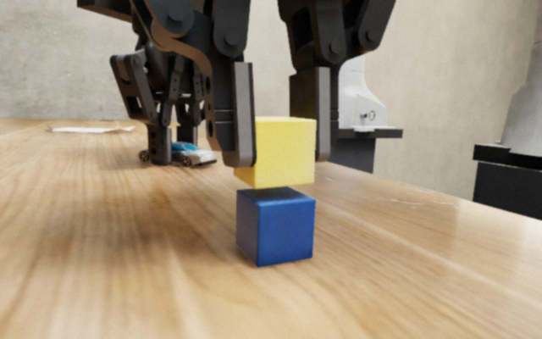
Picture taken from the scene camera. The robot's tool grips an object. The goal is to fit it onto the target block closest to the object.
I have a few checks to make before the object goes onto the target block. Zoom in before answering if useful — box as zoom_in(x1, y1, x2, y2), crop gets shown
zoom_in(210, 80, 370, 240)
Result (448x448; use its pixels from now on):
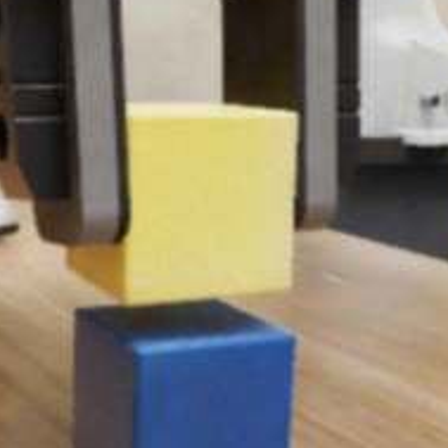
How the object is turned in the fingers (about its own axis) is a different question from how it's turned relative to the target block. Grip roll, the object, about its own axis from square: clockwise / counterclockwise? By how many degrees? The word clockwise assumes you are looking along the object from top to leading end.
Clockwise, 1°
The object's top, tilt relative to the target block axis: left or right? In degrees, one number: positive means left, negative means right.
1
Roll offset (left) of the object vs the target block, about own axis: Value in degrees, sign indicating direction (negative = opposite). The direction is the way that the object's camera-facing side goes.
1
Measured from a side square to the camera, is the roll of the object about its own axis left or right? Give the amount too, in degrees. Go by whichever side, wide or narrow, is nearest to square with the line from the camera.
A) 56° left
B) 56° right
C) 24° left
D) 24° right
D
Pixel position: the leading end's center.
(173, 280)
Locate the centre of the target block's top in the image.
(181, 320)
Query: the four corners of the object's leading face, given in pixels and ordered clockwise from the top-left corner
(64, 269), (212, 258), (292, 292), (124, 308)
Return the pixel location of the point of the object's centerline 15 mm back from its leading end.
(175, 181)
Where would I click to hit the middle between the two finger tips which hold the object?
(182, 186)
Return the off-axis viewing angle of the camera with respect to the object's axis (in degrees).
77°
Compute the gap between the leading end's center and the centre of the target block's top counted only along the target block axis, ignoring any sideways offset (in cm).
0.56 cm
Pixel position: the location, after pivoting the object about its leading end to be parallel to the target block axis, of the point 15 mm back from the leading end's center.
(177, 181)
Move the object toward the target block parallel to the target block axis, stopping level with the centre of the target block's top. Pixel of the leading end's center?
(172, 316)
